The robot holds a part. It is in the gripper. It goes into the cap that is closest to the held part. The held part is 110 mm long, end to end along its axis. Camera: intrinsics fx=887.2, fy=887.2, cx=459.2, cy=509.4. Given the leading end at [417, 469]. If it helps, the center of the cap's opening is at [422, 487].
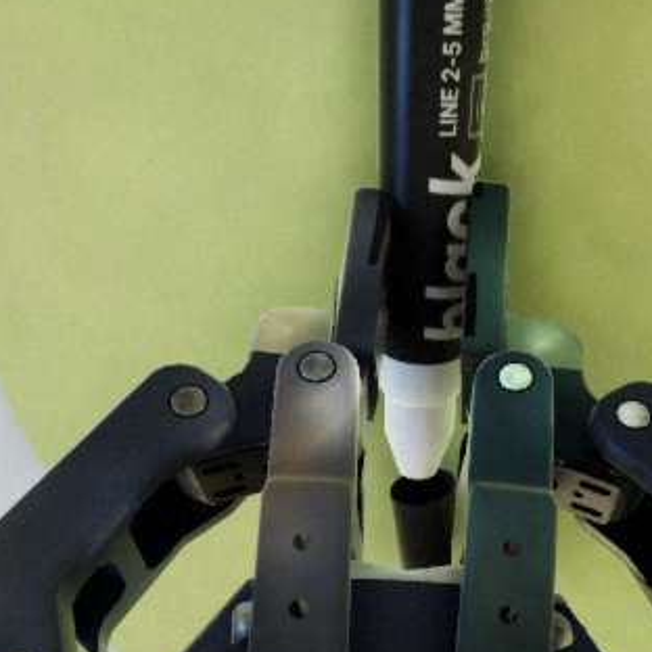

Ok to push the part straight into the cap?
Not yet. Swing the part's tail end 13 degrees left and 3 degrees away from the camera, pivoting on its leading end. Shift the part 2.1 mm away from the camera. Then push it straight in.
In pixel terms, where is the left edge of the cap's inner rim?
[390, 494]
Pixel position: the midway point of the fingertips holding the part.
[427, 223]
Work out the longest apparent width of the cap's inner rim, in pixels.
67 px
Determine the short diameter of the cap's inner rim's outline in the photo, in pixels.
35 px
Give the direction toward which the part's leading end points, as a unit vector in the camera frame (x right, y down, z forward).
[-0.06, 0.82, 0.57]
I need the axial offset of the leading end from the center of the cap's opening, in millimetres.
6.0 mm
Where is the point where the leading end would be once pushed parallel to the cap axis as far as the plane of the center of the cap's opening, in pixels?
[423, 492]
